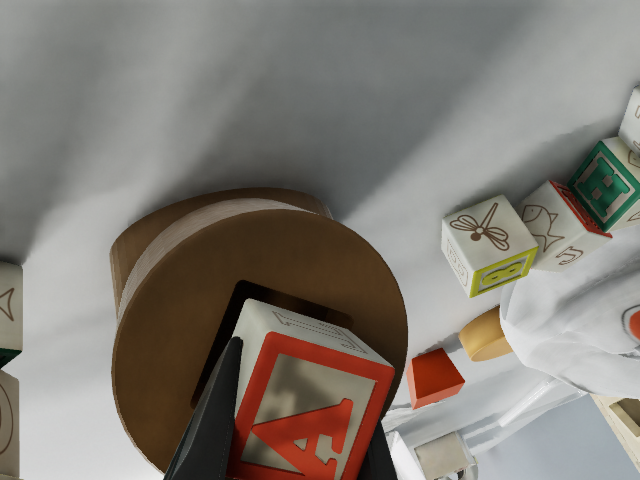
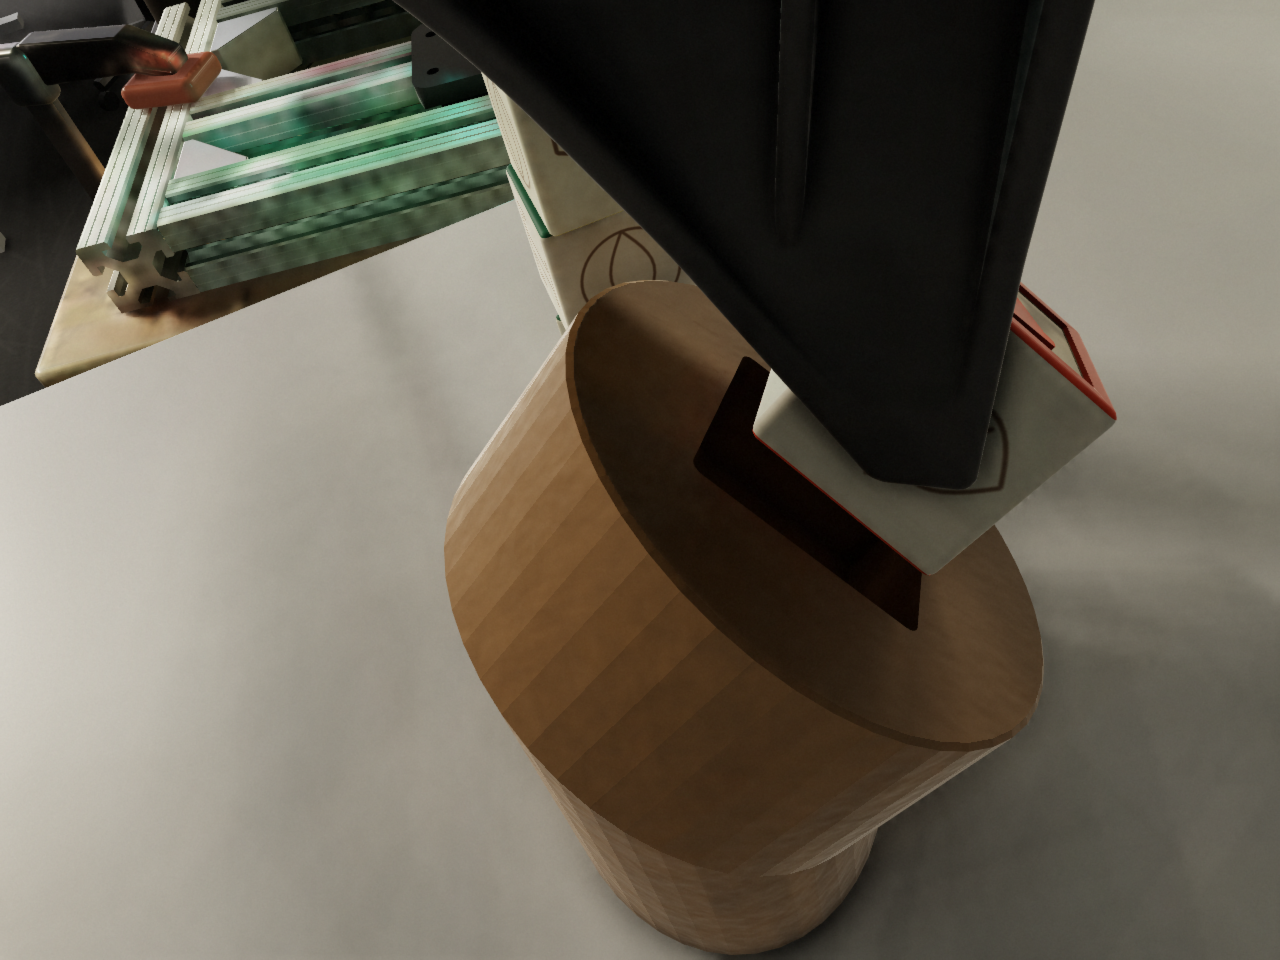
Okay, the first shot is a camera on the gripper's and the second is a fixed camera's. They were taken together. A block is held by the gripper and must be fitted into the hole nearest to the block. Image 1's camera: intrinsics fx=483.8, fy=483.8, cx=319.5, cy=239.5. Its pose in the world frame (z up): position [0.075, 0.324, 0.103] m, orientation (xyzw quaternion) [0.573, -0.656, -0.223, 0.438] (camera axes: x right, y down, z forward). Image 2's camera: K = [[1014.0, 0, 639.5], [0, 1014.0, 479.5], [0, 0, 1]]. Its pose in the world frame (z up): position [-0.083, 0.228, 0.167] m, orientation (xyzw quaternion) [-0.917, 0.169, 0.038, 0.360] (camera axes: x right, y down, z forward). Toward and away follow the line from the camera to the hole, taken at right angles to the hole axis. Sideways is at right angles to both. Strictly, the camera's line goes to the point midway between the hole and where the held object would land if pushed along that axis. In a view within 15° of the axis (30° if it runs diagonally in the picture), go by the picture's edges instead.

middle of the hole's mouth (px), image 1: (276, 360)
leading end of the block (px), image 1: (279, 367)
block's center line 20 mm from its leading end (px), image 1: (299, 398)
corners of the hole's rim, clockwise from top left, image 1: (238, 278), (356, 316), (309, 433), (187, 409)
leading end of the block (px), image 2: (845, 458)
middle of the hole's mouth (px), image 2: (823, 481)
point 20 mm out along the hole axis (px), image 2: (922, 382)
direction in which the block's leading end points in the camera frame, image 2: [-0.59, 0.64, 0.49]
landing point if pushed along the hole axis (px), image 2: (822, 480)
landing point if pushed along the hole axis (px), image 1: (275, 360)
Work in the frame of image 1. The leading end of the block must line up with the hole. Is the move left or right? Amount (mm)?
0.2 mm right
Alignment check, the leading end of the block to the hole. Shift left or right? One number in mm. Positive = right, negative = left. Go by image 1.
0.2
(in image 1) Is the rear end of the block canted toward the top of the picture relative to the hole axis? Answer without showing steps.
yes
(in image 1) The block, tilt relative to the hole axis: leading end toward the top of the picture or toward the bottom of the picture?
down
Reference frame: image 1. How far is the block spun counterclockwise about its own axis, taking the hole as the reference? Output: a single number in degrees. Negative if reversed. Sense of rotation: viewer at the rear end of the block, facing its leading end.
1
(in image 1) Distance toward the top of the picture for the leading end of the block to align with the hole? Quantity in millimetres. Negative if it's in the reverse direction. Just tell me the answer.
0.0
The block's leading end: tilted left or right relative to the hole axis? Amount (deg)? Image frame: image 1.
3° right
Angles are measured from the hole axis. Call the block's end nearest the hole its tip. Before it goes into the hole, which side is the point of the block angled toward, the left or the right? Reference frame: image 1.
It's angled toward the right.
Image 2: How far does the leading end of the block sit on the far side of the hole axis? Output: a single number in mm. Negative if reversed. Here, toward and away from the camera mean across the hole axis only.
0.2
